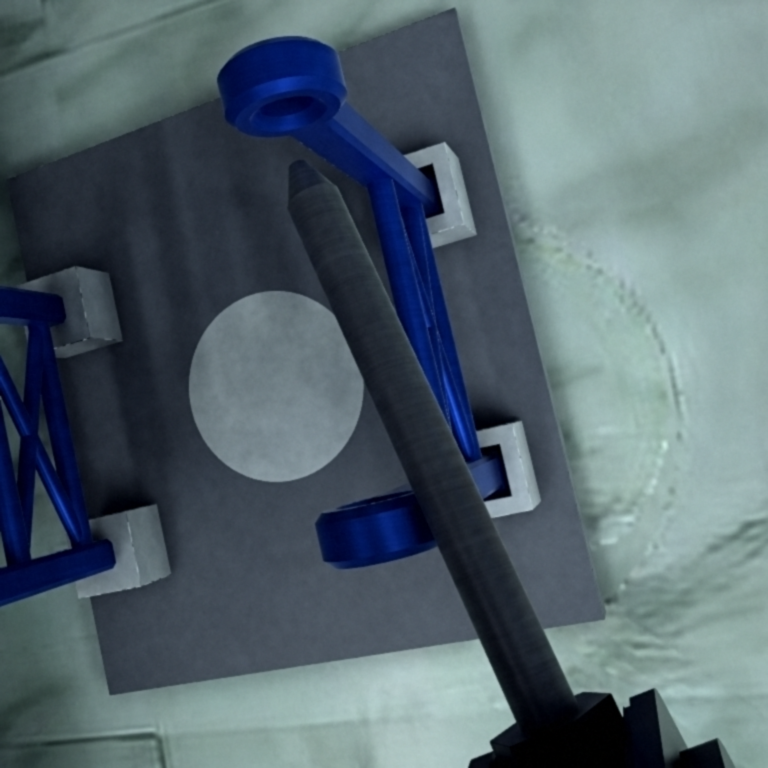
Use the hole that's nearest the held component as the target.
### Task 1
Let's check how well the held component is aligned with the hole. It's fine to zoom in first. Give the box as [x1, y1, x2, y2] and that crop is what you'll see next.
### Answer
[80, 10, 410, 340]
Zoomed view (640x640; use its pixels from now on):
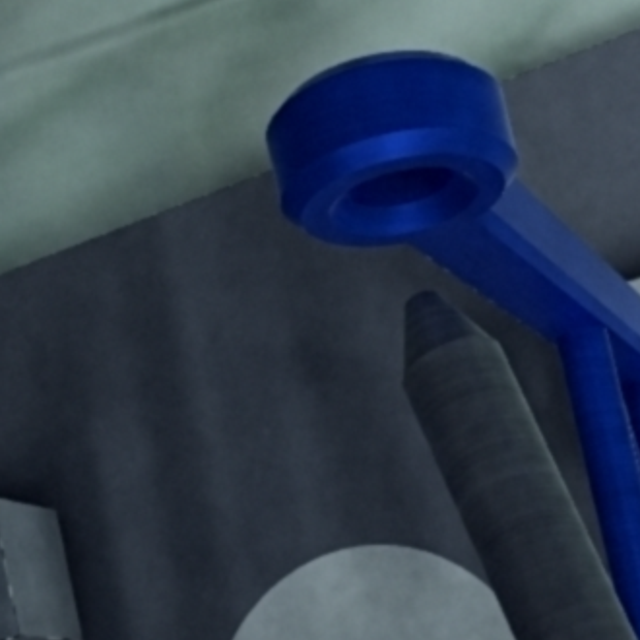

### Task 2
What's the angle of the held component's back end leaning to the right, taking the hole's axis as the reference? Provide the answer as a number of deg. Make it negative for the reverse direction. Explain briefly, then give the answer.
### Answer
Leading end at [420, 299]
30 mm back along its center line: [523, 525]
If it were straight, that would be at [478, 552]
The difference has a component of 49.9 px to the right
At about 8.97 px/mm, that's 49.9 / 8.97 = 5.6 mm
Its back end leans asin(5.6 / 30) = 11° that way, so its leading end points to the left
So: +11

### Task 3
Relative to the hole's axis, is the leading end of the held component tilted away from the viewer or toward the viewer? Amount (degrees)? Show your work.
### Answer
If it were straight, the held component would be seen about 70° from end-on
It's seen about 61° from end-on
Its back end leans 70 - 61 = 9° toward the viewer, so its leading end points away from the viewer
So: Away, 9°

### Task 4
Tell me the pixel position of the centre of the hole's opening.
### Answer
[404, 202]

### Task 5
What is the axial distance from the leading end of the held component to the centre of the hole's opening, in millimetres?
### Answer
12.2 mm
